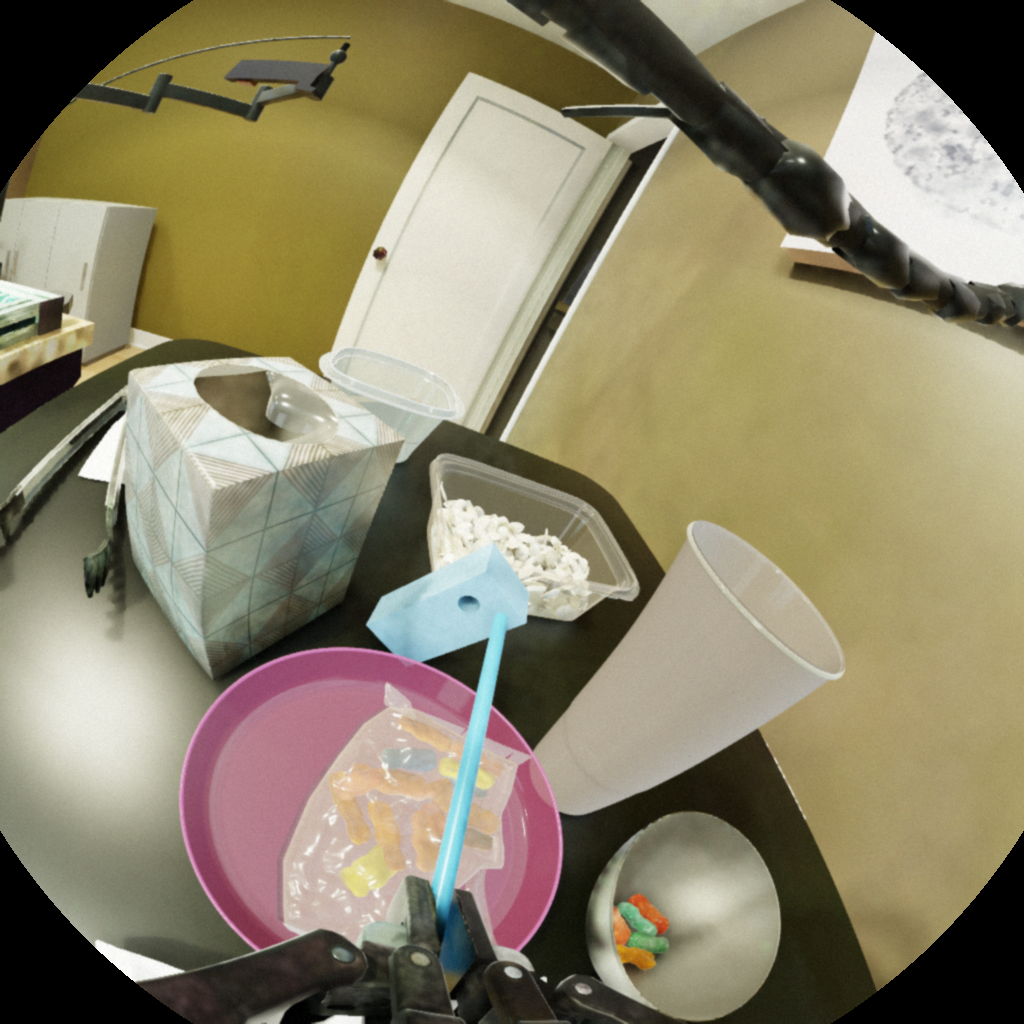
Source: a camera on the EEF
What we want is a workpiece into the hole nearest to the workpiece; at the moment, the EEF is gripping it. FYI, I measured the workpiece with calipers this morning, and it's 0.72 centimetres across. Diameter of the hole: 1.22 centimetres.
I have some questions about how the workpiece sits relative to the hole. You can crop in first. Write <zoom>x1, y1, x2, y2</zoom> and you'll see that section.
<zoom>450, 540, 590, 680</zoom>
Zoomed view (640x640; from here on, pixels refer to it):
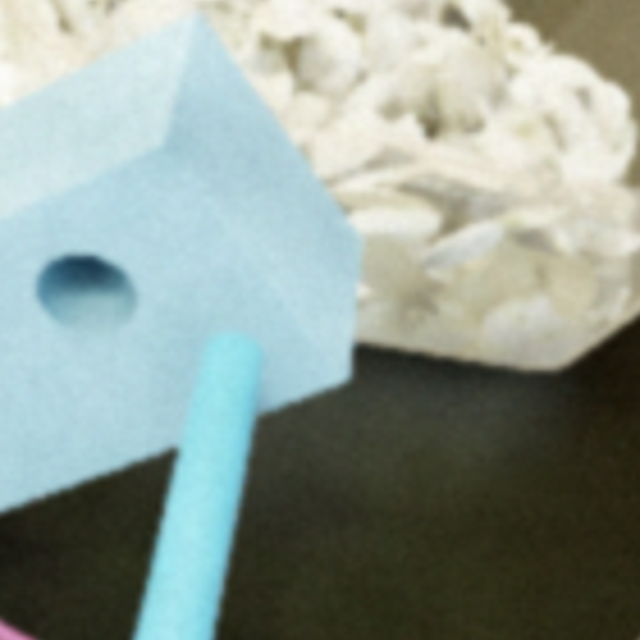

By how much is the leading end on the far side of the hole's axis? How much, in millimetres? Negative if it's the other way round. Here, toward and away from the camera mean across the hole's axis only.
-7

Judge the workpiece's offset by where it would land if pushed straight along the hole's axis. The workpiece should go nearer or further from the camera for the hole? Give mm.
Further, 7 mm.
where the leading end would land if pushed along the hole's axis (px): (246, 287)

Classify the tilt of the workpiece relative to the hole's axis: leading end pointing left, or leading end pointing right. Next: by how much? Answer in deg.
1 degree right
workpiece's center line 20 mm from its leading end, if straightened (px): (212, 474)

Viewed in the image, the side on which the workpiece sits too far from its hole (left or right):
Right

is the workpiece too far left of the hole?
no
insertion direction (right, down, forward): [0.10, -0.44, 0.89]
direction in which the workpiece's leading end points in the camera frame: [0.12, -0.48, 0.87]
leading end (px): (235, 350)
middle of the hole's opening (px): (86, 294)

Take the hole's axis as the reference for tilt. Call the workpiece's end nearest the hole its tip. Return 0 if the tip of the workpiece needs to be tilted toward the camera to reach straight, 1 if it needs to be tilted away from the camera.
1

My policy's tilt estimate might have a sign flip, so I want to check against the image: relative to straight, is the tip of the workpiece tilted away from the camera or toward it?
The tip is tilted toward the camera.
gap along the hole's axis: 11 mm
